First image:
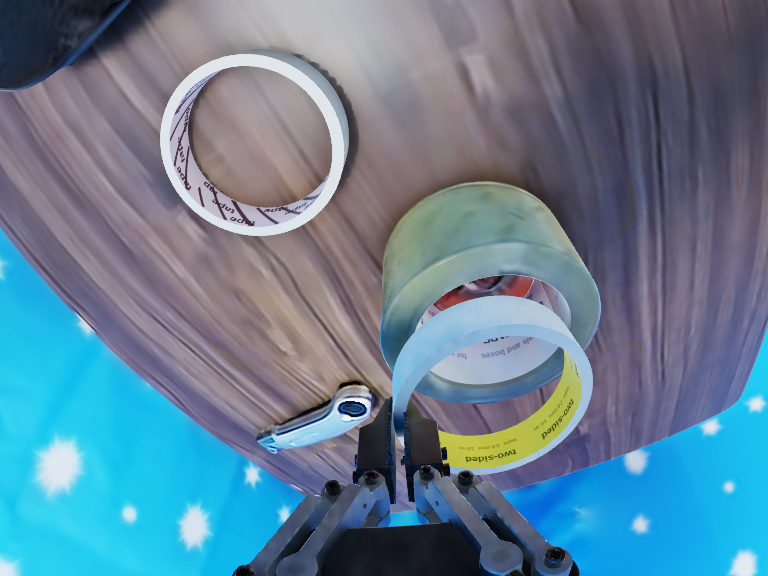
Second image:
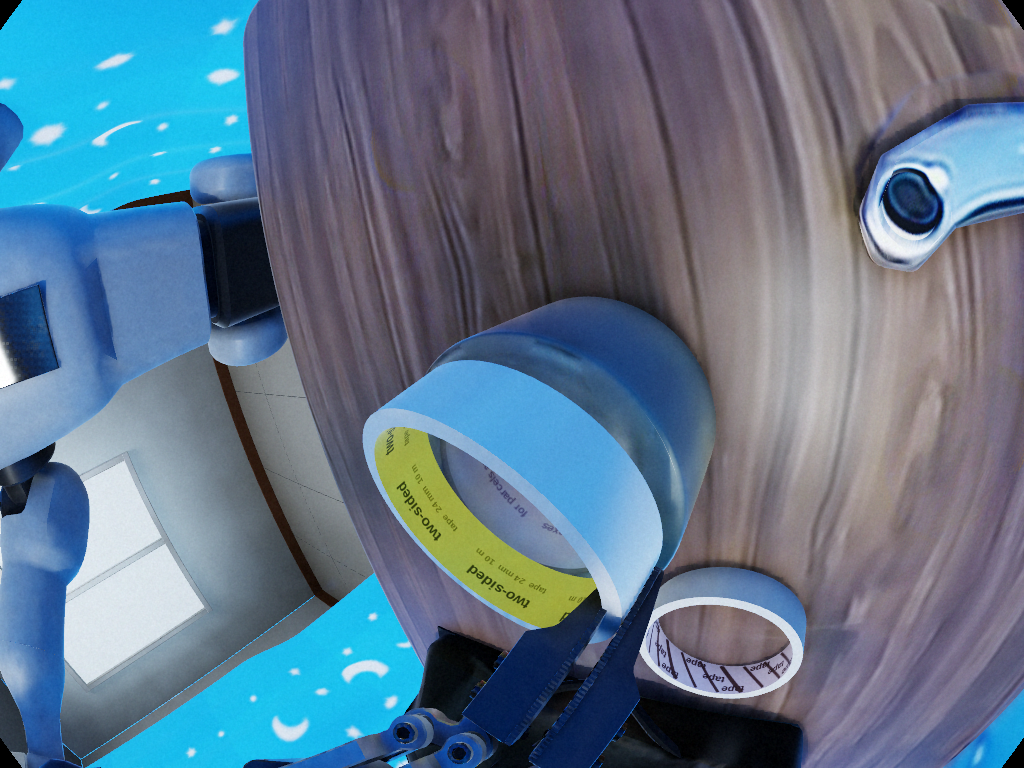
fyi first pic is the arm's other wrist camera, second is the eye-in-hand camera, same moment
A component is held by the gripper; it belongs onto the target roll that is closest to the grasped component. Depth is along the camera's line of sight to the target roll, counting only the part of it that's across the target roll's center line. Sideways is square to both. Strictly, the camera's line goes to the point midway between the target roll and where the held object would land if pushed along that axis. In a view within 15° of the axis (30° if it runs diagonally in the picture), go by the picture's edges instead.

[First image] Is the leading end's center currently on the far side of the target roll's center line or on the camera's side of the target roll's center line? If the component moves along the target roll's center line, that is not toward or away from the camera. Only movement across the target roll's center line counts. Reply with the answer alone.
far side
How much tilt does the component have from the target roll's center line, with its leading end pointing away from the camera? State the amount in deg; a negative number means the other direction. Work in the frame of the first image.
12
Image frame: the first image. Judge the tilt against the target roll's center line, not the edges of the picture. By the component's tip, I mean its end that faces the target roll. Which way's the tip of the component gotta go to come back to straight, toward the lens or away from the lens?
Toward
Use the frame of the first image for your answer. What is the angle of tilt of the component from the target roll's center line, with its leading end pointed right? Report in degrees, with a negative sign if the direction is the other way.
-5
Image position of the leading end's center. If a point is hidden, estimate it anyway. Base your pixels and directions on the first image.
(486, 379)
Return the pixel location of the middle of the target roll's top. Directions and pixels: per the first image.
(494, 340)
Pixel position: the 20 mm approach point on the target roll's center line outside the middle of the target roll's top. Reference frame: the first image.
(501, 371)
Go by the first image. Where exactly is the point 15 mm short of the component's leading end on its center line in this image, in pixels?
(493, 399)
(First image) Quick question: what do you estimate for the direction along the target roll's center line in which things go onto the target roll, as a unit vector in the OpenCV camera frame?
[0.02, -0.63, 0.77]
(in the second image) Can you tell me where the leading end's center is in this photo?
(522, 491)
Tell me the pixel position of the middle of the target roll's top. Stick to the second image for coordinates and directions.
(526, 489)
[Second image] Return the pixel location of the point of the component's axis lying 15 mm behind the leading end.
(493, 524)
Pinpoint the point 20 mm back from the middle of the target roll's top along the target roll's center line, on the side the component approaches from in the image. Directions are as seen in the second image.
(495, 520)
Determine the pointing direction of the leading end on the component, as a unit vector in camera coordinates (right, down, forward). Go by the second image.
[0.59, -0.51, 0.62]
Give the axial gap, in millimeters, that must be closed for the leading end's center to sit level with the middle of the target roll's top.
14.4 mm
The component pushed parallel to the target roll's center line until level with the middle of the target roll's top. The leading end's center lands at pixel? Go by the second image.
(544, 469)
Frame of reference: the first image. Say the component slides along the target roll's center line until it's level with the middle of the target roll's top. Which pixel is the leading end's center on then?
(482, 357)
